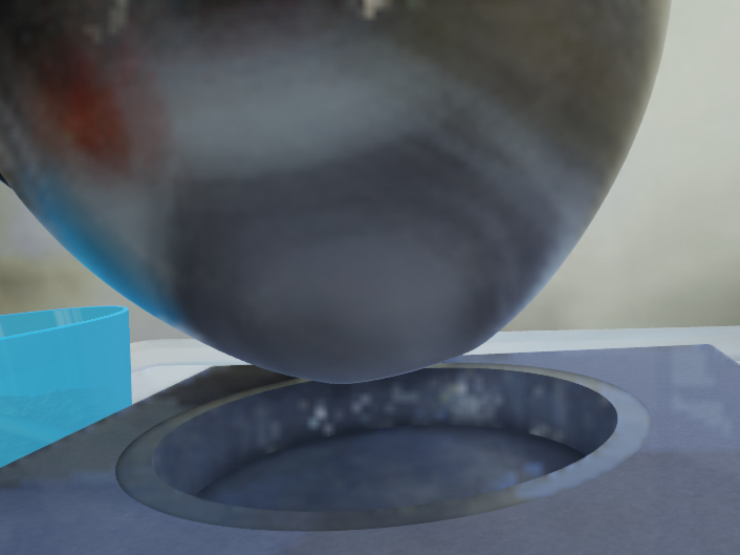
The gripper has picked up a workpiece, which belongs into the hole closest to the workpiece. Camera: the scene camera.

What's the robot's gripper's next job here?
Swing the workpiece's tail end 9° right and 3° towards the camera, pivoting on its bottom. Shift the workpiece 4 mm left and 27 mm towards the camera. Then slide it straight in.
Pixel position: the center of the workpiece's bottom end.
[404, 360]
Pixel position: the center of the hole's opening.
[387, 417]
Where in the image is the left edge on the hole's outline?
[163, 437]
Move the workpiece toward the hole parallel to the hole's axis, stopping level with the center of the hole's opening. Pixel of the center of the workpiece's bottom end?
[406, 381]
